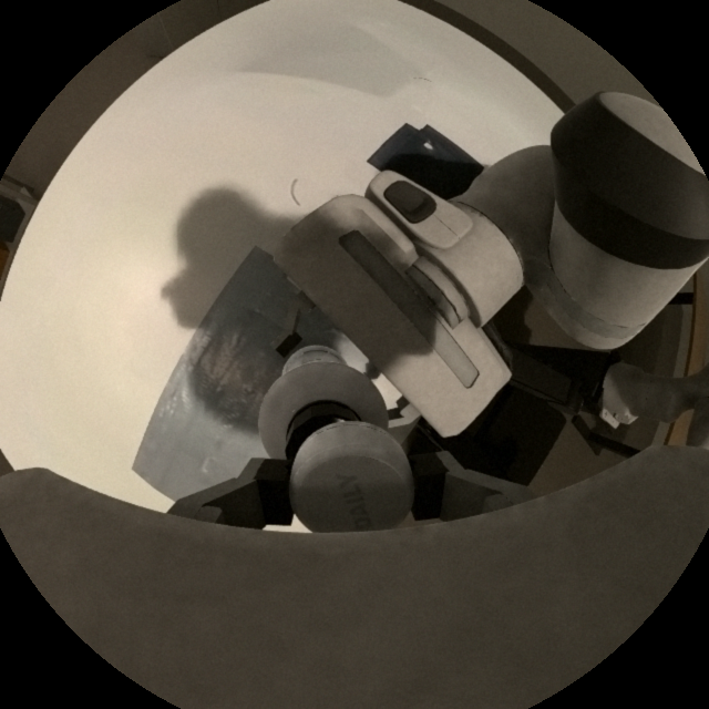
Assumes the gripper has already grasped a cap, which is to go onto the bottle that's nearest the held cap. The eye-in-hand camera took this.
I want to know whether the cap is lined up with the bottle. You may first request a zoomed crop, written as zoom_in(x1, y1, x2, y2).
zoom_in(280, 340, 470, 530)
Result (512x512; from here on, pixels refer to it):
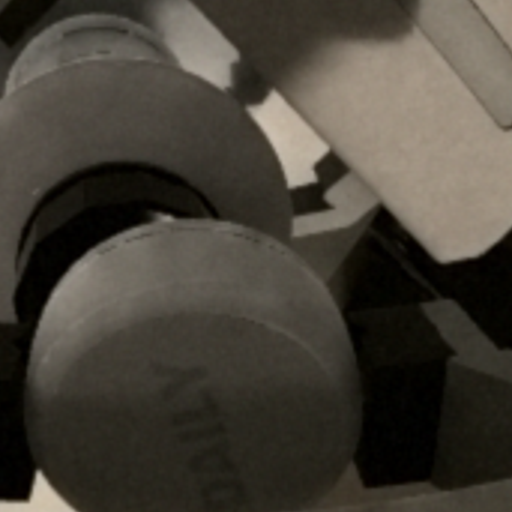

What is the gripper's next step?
Tilt the cap's rear end 7 degrees right, pivoting on its leading end. Shift the cap 6.1 mm left and 3.2 mm to the near side. Then slide it straight on.
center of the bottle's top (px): (132, 311)
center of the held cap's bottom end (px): (190, 358)
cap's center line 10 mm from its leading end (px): (193, 398)
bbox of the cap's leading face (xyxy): [38, 217, 340, 474]
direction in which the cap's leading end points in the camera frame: [-0.04, -0.09, 1.00]
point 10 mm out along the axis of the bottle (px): (139, 344)
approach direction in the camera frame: [-0.17, -0.09, 0.98]
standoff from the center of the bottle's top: 11.3 mm
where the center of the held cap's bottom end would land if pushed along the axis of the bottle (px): (178, 320)
